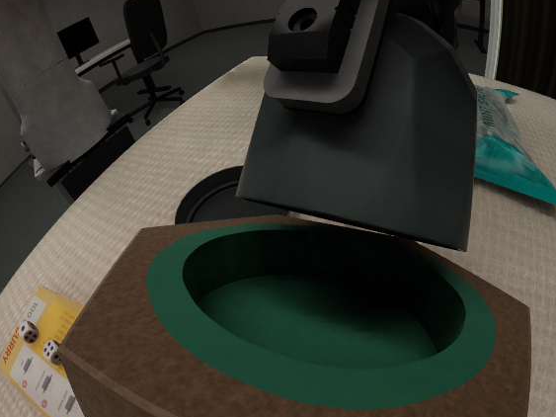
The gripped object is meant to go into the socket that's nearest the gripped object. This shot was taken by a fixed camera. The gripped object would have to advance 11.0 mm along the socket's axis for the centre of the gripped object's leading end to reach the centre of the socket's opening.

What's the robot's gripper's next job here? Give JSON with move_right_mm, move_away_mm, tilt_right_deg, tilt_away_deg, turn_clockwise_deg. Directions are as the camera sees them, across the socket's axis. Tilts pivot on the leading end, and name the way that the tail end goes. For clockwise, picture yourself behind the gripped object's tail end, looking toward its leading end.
{"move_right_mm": -4.0, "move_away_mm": -14.8, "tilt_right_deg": -3, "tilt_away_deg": -13, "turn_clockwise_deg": 0}
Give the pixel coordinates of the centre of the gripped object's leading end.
(351, 224)
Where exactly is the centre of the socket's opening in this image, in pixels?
(329, 270)
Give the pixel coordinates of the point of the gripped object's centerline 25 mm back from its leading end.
(366, 148)
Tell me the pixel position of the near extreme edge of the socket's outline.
(301, 361)
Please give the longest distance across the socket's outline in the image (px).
287
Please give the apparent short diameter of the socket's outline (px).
129
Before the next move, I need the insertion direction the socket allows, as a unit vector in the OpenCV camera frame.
[-0.10, 0.96, 0.26]
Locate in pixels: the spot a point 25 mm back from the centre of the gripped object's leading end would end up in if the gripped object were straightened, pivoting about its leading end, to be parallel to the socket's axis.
(363, 144)
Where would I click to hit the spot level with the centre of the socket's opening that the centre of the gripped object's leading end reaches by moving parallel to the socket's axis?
(345, 256)
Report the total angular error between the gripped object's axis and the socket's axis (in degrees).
14
